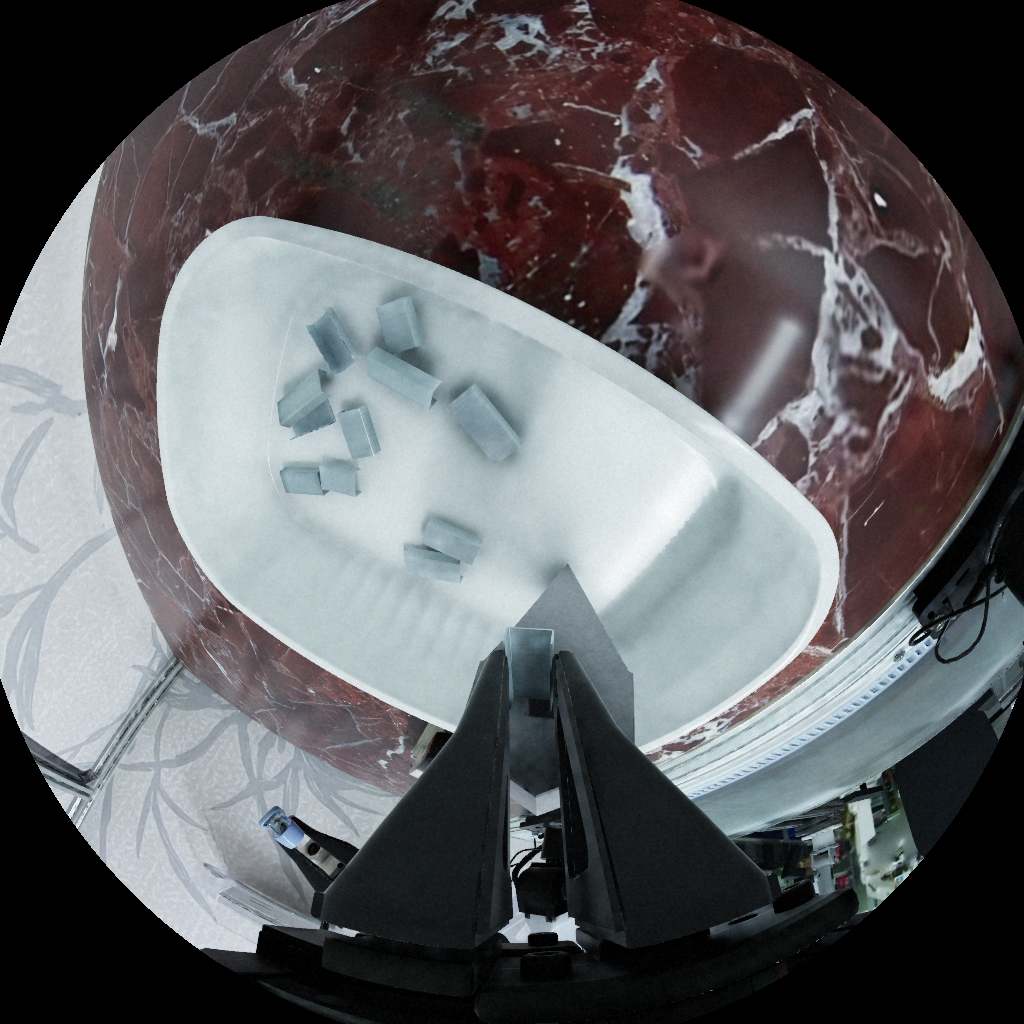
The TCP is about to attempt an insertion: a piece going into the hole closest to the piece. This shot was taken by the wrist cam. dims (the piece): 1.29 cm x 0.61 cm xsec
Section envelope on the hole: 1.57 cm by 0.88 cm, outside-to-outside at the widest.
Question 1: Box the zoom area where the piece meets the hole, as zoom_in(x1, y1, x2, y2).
zoom_in(470, 580, 620, 730)
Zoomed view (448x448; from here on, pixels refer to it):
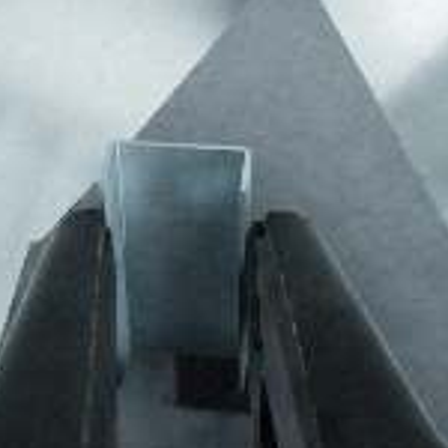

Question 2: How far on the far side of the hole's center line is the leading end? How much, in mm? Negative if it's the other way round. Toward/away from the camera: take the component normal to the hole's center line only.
-0.4

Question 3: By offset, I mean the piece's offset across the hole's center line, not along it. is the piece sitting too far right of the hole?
no

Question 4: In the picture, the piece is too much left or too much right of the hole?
Too much left

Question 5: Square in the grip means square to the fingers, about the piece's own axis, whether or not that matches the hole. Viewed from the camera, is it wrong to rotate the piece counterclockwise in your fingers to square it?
No

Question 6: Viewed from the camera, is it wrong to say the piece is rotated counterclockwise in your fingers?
Yes

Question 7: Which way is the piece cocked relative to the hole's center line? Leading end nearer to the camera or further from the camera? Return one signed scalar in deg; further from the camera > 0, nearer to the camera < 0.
-10

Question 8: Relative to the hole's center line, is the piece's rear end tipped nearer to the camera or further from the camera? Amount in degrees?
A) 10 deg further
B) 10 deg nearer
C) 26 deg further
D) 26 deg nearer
A

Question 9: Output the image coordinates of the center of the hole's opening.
x=240, y=377

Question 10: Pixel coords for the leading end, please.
x=183, y=372

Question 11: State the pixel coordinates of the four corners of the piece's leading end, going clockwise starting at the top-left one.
x=126, y=346, x=247, y=355, x=242, y=399, x=116, y=388

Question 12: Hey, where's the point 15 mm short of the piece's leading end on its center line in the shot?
x=179, y=276

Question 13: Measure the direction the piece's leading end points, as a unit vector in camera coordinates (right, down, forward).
[0.05, 0.93, 0.36]

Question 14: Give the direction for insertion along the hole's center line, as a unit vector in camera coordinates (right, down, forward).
[0.06, 0.86, 0.51]

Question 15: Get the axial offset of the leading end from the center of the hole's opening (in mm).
2.1

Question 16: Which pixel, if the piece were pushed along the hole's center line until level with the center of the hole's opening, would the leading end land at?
x=183, y=382
